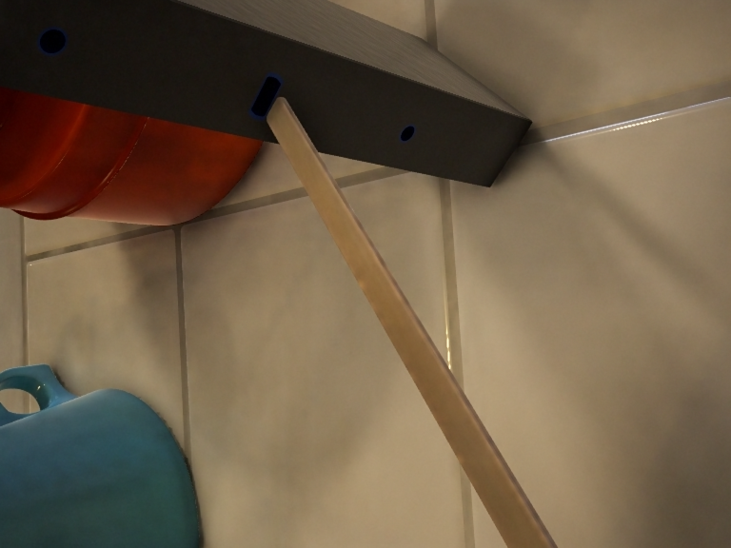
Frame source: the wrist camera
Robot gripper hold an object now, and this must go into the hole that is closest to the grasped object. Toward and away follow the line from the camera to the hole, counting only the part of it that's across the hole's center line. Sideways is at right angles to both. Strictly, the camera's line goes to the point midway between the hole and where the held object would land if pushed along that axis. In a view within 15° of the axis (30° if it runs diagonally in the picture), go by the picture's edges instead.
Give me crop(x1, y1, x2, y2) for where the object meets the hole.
crop(190, 40, 400, 250)
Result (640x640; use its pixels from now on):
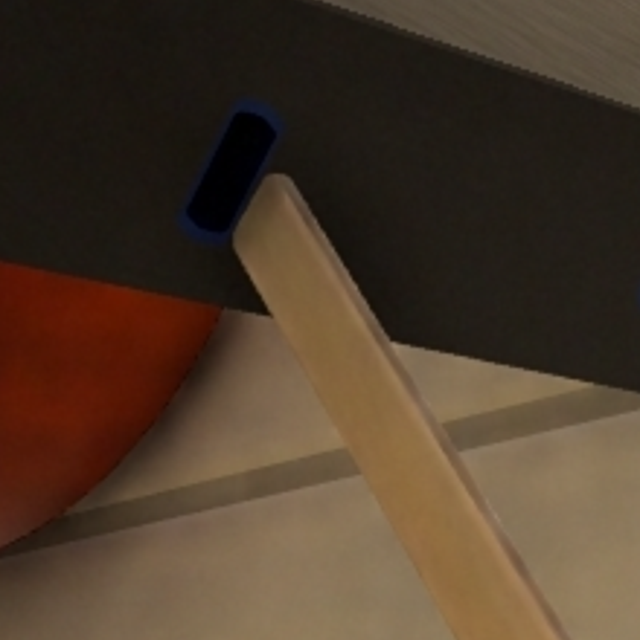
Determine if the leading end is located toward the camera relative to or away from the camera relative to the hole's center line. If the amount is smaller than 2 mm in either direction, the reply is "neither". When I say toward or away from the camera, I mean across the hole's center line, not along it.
neither
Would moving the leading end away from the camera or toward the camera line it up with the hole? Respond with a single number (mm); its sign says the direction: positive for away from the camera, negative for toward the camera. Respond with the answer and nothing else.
-0.2
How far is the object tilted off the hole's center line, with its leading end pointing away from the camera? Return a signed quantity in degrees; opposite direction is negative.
8
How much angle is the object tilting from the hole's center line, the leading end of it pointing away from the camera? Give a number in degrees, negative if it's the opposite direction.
8
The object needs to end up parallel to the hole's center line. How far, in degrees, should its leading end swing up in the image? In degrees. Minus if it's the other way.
-11
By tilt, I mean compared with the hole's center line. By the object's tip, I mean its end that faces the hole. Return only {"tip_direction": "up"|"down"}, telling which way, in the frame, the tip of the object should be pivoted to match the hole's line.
{"tip_direction": "down"}
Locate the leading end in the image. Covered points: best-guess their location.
x=258, y=206
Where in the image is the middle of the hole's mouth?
x=231, y=173
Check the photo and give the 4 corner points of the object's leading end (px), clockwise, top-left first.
x=270, y=165, x=289, y=171, x=246, y=246, x=227, y=241
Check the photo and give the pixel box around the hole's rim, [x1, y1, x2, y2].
[187, 111, 274, 233]
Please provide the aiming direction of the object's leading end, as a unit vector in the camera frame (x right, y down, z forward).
[-0.39, -0.68, 0.61]
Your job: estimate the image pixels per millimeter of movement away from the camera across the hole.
12.5
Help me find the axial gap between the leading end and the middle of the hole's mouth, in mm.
3.1 mm
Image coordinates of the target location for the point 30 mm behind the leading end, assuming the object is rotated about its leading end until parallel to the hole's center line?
x=572, y=504
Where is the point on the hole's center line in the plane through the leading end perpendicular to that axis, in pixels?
x=260, y=200
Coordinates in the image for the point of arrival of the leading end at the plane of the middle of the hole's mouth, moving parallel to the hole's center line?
x=229, y=179
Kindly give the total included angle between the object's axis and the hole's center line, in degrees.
13°
